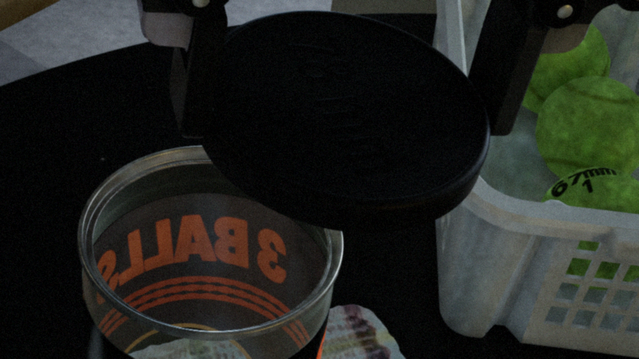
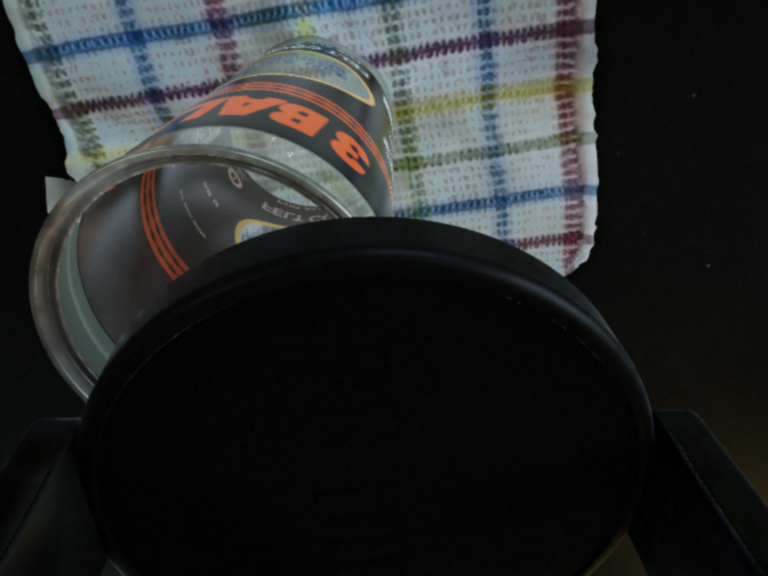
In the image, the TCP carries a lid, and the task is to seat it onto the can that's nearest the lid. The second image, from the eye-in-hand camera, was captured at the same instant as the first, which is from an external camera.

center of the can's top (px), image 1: (212, 231)
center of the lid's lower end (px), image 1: (339, 125)
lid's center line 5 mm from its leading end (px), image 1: (343, 111)
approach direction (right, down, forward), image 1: [-0.12, 0.73, 0.67]
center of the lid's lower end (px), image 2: (369, 455)
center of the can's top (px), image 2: (215, 327)
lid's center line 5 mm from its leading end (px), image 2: (371, 481)
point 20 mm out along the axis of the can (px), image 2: (187, 388)
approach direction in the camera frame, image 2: [0.01, -0.47, 0.88]
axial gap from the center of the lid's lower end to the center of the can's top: 36.7 mm
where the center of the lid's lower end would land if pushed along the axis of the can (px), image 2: (374, 326)
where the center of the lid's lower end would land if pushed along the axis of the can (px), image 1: (323, 221)
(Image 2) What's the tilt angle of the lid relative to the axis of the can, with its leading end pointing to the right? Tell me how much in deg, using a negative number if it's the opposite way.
-4
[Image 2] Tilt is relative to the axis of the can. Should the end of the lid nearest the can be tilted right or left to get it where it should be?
right
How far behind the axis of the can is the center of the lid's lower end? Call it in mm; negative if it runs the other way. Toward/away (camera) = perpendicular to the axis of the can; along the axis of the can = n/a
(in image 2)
-9.5
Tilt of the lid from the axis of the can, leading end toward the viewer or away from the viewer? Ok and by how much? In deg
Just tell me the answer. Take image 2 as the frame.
1 degree toward
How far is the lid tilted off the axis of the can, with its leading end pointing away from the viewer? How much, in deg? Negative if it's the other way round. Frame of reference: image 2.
-1
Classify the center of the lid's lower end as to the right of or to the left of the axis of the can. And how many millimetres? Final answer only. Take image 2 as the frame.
31.2 mm right
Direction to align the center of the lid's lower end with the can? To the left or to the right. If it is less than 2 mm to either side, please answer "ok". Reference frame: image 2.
left
